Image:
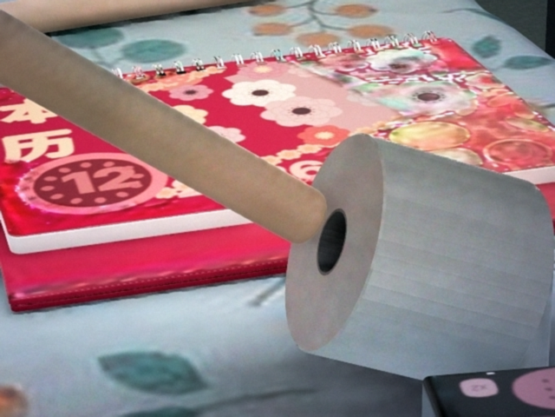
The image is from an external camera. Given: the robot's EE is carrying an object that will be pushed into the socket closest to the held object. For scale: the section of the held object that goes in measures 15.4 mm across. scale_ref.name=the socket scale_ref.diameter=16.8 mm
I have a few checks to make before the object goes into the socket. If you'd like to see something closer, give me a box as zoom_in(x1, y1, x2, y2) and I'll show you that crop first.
zoom_in(80, 30, 420, 370)
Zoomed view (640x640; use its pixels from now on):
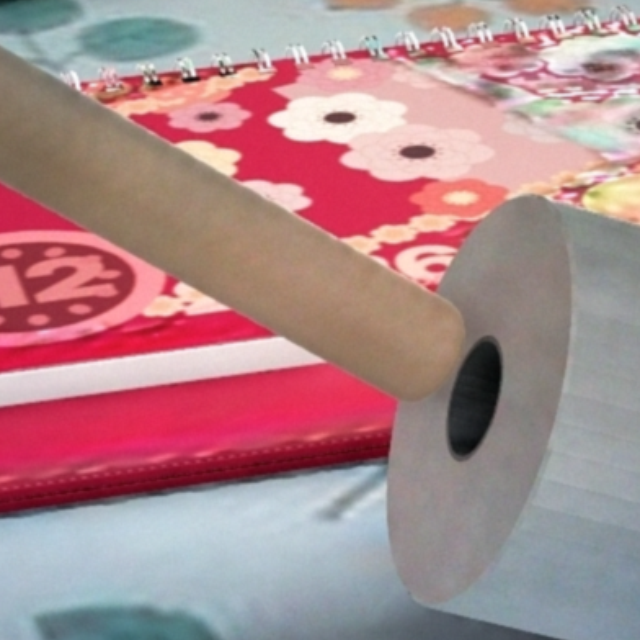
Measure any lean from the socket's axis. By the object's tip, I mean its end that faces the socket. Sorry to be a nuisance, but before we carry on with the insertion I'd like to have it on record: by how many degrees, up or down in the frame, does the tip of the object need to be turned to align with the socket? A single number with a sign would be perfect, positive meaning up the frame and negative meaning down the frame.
+13°
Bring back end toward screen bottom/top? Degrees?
Toward screen bottom, 13°
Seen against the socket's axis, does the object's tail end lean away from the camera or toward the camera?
Toward
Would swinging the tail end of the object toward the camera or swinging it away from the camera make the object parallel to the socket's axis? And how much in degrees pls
Away, 7 degrees
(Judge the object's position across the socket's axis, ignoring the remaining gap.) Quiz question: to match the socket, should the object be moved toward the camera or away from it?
Away from it
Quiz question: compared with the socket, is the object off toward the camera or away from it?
Toward it
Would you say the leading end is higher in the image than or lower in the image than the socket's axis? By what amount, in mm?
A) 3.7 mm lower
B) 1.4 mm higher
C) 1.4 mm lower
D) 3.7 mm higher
D
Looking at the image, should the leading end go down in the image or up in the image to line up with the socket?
Down
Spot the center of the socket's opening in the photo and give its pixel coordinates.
(474, 398)
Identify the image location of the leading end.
(446, 363)
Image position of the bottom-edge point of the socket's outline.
(459, 456)
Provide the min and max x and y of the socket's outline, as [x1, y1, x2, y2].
[448, 341, 500, 456]
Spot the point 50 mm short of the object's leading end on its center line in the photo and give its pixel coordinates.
(151, 199)
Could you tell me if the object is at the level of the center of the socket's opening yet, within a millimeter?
No
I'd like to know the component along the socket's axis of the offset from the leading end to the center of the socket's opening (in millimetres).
7.9 mm
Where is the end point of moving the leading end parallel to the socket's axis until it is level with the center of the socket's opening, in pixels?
(496, 377)
